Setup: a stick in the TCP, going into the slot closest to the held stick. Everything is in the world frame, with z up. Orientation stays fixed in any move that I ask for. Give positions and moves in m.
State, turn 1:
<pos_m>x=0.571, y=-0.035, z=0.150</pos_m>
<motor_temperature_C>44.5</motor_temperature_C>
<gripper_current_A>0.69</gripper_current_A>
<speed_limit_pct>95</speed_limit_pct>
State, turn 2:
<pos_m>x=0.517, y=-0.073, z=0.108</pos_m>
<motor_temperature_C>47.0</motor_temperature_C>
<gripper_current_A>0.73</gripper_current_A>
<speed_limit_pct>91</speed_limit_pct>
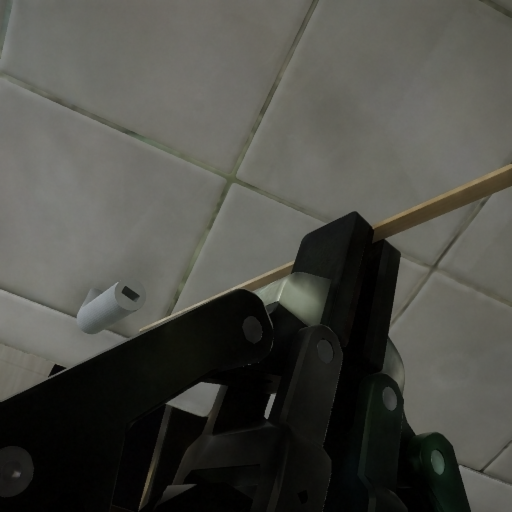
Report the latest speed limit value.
91%
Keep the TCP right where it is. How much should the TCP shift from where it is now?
x=0.000, y=0.000, z=0.000
